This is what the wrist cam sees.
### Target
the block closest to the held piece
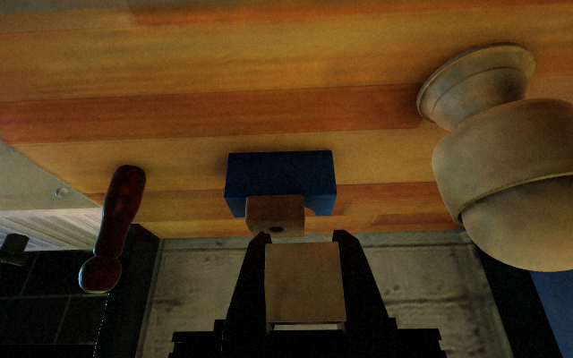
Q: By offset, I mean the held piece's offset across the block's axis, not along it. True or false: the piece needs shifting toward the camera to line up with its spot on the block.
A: False

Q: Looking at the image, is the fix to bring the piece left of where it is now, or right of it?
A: The fix is to bring it left.

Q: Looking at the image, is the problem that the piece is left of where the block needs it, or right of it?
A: It's right of it.
